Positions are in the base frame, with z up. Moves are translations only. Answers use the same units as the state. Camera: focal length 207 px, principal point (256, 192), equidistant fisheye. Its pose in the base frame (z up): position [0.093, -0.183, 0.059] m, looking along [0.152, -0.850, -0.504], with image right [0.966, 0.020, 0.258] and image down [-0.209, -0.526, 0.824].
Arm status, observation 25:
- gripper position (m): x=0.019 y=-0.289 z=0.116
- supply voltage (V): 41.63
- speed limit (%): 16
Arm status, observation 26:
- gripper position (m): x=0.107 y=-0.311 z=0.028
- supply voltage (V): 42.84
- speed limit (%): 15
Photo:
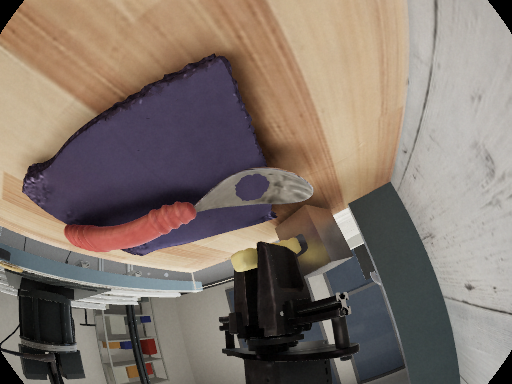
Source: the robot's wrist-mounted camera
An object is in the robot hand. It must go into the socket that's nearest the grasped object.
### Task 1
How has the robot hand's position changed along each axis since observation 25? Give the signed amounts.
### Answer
x=0.088 y=-0.022 z=-0.088

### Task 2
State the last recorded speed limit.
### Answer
15%

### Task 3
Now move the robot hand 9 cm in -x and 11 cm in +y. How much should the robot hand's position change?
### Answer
x=-0.090 y=0.110 z=0.000
